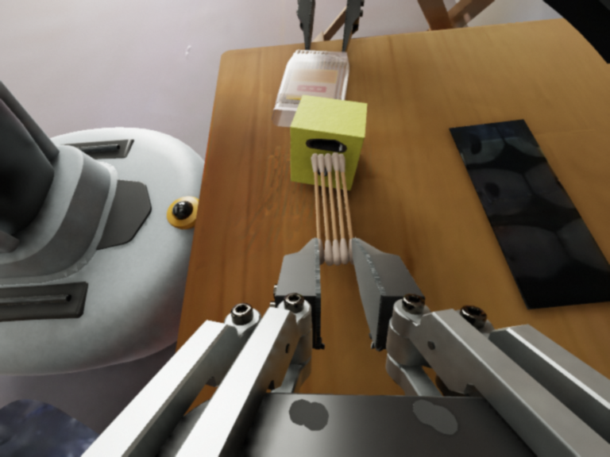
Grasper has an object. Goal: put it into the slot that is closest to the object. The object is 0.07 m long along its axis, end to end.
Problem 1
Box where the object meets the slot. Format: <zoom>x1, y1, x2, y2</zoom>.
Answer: <zoom>250, 90, 440, 280</zoom>
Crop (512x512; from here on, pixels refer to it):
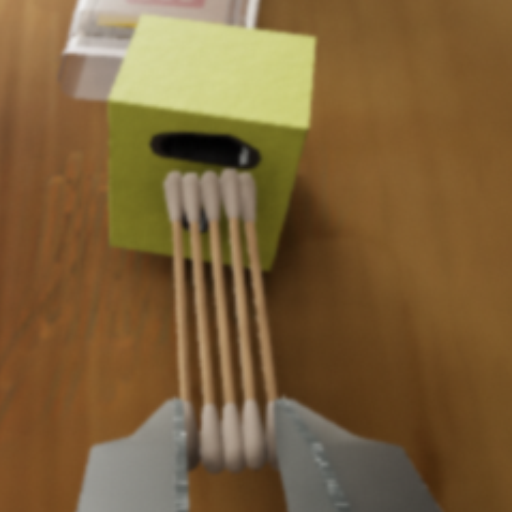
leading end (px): (208, 171)
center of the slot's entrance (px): (205, 147)
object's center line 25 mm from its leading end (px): (216, 266)
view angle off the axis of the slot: 35.2°
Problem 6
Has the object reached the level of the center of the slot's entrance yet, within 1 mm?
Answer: no
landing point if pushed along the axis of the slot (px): (212, 153)
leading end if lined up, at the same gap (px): (201, 165)
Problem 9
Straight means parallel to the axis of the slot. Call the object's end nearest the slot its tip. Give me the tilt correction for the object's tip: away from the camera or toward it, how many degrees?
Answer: Away from the camera, 12.6°
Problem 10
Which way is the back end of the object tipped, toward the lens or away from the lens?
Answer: Away from the lens
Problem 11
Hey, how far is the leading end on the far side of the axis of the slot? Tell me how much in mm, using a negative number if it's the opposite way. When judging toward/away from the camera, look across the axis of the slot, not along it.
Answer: 1.2
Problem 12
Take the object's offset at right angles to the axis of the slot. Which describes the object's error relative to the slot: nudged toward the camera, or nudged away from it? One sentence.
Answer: It's nudged away from the camera.
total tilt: 18.5°
